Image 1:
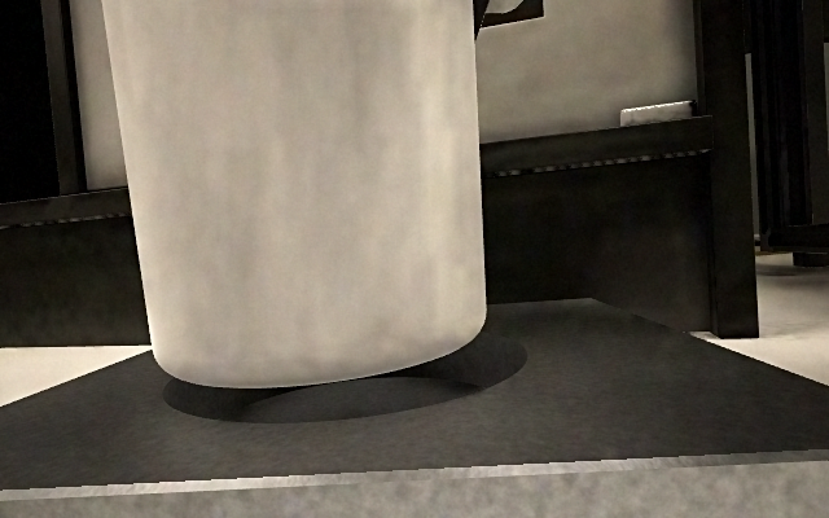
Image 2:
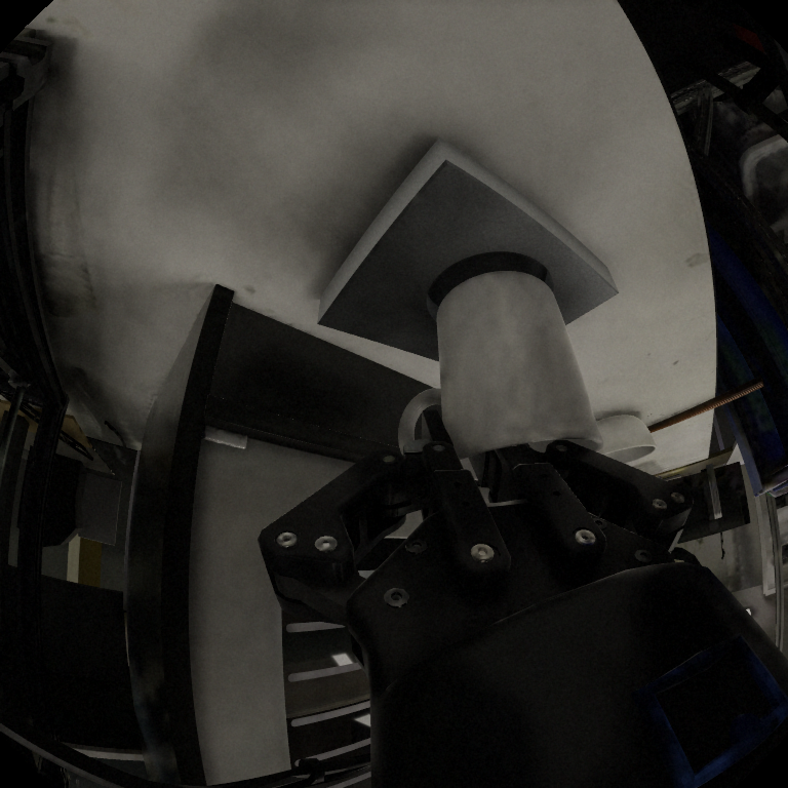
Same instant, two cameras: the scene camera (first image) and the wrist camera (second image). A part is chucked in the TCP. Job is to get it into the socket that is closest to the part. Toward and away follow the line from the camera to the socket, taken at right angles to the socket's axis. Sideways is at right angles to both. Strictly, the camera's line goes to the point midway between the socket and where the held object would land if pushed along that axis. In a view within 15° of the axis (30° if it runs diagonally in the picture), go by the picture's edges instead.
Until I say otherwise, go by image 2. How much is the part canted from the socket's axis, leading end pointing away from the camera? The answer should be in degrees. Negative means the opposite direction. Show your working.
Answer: If it were straight, the part would be seen about 53° from end-on
It's seen about 54° from end-on
Its rear end leans 54 - 53 = 1° away from the camera, so its leading end points toward the camera
So: -1

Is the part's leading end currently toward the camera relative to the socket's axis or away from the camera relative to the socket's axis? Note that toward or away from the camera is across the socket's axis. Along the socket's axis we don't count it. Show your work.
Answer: Image 2: leading end at (495, 307), socket at (491, 299)
Image 1: leading end at (331, 346), socket at (353, 359)
Let g be the gap along the axis, d the offset away from image 2's camera, and s the offset to the right in image 2
s ≈ 1.1 mm
In image 2 it looks 4.9 mm out along the axis: 0.78 g + 0.62 d = 4.9
In image 1 it looks -4.2 mm across the axis (right is positive): -0.67 d - 0.75 s = -4.2
Solving: g = 2.3 mm, d = 5.0 mm
So: away

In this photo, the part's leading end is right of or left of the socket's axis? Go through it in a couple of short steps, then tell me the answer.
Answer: Leading end at (495, 307), socket at (491, 299)
Gap along the axis ≈ 2.2 mm
Pushed straight in, it lands at (494, 304)
Its miss has a component of 2.1 px right
Scale that way ≈ 1.89 px/mm
Offset = 2.1 / 1.89 = 1.1 mm
So: right

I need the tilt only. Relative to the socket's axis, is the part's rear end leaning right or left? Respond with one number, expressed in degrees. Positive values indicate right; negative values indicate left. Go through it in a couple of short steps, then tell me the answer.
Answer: Leading end at (495, 307)
50 mm back along its center line: (513, 394)
If it were straight, that would be at (512, 394)
The difference has a component of 1.1 px right
At about 2.15 px/mm, that's 1.1 / 2.15 = 0.5 mm
Its rear end leans asin(0.5 / 50) = 1° that way, so its leading end points left
So: +1
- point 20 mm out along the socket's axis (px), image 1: (345, 258)
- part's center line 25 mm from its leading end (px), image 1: (319, 223)
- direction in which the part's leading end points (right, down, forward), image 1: [0.09, 1.00, 0.03]
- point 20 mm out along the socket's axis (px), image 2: (497, 330)
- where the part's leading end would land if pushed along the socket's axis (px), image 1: (332, 357)

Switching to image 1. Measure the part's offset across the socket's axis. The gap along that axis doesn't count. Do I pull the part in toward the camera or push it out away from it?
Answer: Pull it in toward the camera, 3.1 mm.

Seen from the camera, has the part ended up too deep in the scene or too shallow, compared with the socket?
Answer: Too deep
